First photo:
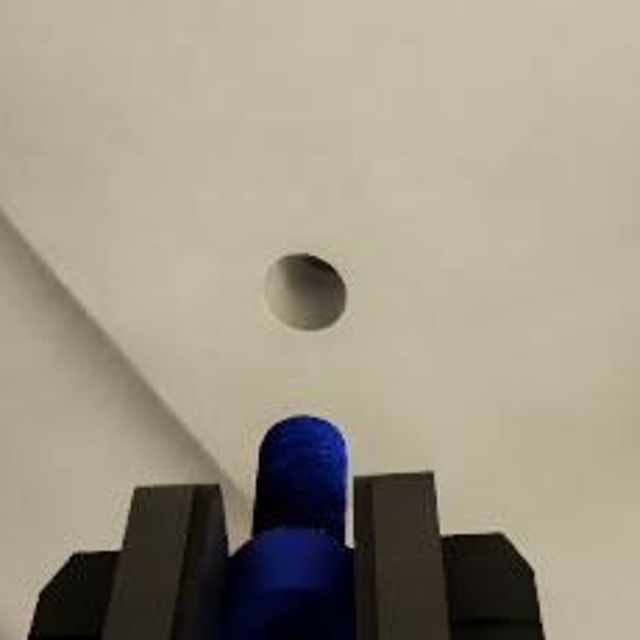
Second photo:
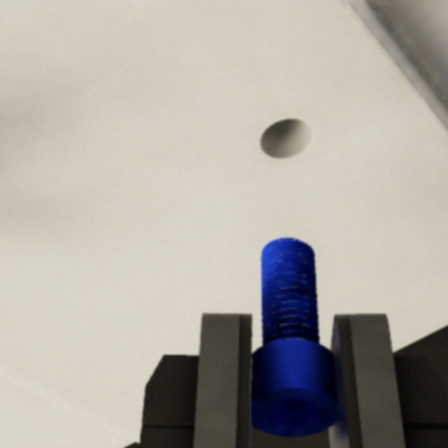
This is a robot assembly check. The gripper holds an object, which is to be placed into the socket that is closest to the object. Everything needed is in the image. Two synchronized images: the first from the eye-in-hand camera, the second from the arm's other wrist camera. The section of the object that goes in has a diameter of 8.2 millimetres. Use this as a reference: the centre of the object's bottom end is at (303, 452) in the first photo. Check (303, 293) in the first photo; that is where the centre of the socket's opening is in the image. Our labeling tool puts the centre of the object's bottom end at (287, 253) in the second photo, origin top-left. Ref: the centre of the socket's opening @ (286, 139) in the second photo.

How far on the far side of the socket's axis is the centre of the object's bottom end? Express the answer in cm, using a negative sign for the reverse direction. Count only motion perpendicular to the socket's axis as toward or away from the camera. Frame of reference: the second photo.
-0.35

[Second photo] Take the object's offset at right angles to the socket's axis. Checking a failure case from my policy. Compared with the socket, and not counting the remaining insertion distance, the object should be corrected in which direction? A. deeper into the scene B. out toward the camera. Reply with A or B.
A

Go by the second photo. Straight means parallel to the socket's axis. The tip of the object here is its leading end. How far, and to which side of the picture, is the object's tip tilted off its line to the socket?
9.4° to the right

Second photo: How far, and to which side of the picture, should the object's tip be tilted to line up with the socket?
9.4° to the left

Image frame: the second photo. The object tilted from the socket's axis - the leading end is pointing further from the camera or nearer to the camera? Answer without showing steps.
further
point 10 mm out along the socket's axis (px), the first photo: (283, 339)
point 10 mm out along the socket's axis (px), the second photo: (298, 181)
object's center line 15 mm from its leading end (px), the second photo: (290, 333)
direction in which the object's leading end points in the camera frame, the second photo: [0.00, -0.77, 0.63]
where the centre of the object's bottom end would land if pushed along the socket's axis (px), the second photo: (256, 132)
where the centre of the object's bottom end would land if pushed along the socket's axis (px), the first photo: (354, 315)

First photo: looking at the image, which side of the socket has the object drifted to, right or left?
right

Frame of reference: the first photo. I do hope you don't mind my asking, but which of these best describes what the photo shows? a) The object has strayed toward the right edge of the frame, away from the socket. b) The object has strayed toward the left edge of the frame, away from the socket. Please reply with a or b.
a
